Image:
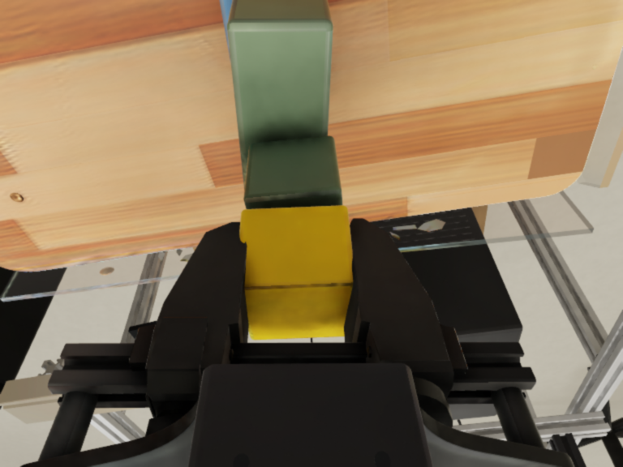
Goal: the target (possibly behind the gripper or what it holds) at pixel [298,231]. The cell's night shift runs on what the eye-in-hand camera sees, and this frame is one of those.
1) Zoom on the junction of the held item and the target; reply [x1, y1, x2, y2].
[160, 160, 360, 360]
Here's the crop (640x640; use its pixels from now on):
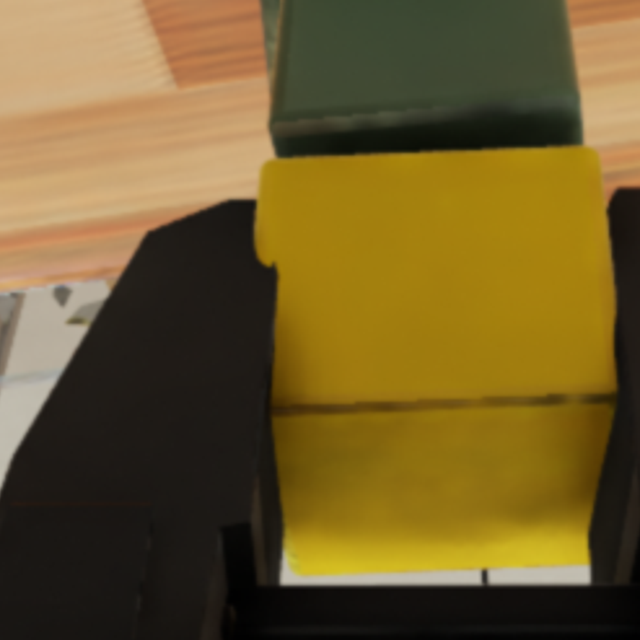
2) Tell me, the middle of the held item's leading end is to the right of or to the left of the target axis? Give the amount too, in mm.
0 mm
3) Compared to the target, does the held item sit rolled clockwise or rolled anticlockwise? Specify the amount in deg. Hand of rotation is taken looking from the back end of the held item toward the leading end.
Clockwise, 3.9°
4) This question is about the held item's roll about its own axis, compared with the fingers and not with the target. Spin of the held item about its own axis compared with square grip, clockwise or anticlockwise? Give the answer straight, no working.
Anticlockwise
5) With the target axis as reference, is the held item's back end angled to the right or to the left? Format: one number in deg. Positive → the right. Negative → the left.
-0.2
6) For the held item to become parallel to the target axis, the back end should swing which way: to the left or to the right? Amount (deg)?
Right, 0.2°
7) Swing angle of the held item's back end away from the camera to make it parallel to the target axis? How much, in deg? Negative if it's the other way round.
-6.2
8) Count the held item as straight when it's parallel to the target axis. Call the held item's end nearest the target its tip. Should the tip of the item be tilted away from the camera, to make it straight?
Yes
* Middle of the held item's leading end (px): x=438, y=251
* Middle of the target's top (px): x=441, y=228
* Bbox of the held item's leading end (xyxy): [258, 139, 601, 345]
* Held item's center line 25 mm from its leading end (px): x=441, y=484
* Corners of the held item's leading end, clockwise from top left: x=258, y=153, x=601, y=139, x=591, y=333, x=300, y=345
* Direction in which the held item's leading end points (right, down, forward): [-0.03, -0.78, 0.63]
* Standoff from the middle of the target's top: 3 mm
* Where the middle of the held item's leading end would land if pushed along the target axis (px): x=438, y=228
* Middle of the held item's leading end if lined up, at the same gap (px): x=441, y=250
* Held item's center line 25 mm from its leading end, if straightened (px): x=442, y=466
